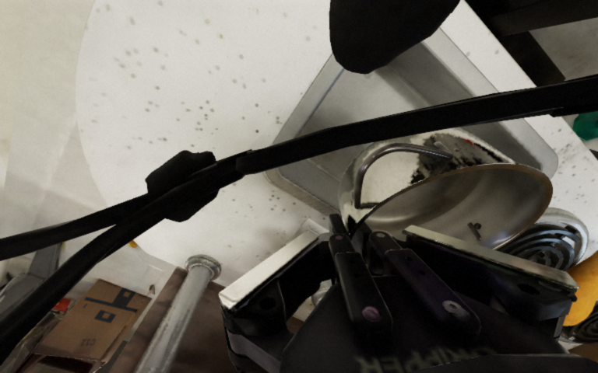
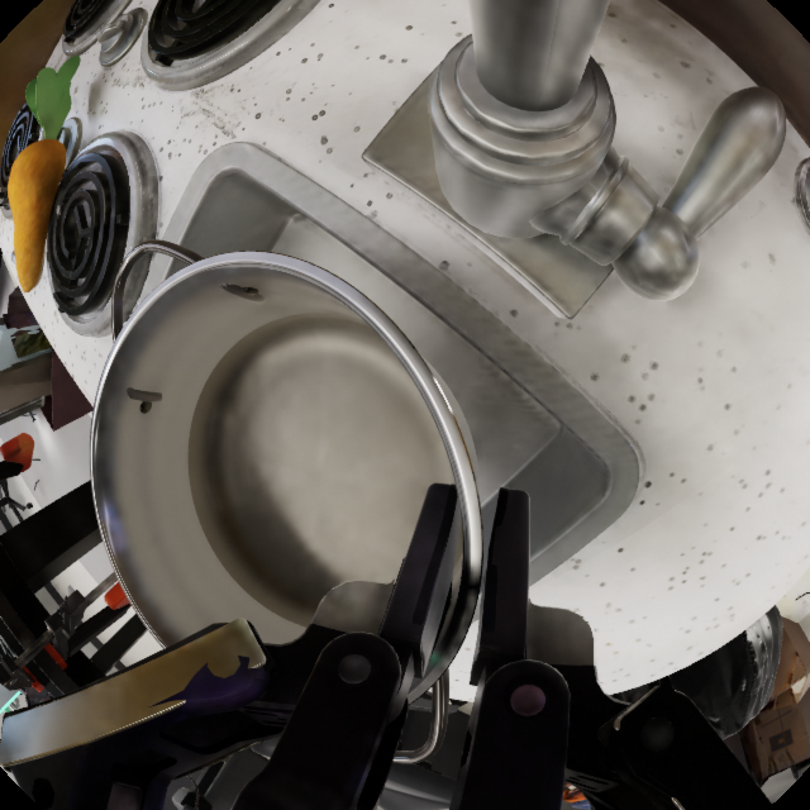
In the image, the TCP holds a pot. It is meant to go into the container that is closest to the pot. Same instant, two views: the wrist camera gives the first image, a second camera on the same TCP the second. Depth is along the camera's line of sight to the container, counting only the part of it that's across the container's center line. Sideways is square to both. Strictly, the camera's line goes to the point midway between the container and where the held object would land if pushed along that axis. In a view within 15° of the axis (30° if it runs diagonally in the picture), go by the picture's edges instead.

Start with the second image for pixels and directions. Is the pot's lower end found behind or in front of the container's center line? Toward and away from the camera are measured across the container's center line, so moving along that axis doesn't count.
in front
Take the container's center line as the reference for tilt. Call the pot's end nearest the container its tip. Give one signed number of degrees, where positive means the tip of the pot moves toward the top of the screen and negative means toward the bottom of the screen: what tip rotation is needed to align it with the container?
14
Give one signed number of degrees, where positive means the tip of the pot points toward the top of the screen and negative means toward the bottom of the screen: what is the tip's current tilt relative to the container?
-14
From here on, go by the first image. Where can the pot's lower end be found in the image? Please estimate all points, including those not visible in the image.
[401, 178]
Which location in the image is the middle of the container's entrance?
[409, 170]
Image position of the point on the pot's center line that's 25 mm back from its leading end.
[413, 199]
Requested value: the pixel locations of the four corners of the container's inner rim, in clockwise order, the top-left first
[386, 5], [546, 171], [421, 264], [271, 169]
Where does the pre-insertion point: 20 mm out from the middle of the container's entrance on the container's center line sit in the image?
[418, 178]
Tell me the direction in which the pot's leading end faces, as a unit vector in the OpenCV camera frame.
[-0.07, -0.69, 0.72]
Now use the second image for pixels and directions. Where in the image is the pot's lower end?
[322, 476]
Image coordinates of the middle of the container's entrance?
[308, 441]
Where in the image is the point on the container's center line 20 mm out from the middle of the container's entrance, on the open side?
[286, 460]
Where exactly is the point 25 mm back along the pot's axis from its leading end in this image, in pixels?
[286, 489]
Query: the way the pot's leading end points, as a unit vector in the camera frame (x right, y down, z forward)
[0.28, -0.01, 0.96]
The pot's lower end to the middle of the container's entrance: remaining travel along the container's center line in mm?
24 mm
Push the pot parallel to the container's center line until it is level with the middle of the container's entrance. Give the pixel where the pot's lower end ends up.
[345, 450]
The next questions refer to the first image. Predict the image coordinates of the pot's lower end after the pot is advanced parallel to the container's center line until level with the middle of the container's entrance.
[391, 168]
